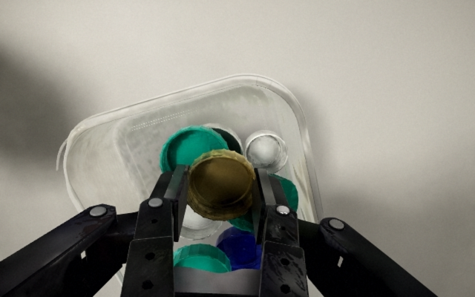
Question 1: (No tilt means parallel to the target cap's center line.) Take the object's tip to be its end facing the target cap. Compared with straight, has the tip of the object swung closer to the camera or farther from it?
closer
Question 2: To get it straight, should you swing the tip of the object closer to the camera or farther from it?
farther
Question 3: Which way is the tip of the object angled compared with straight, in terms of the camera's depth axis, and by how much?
Toward the camera, 3°
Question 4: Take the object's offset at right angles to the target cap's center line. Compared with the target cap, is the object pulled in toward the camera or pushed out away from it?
Pushed out
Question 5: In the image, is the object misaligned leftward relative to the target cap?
No
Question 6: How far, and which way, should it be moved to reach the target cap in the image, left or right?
16.6 mm left
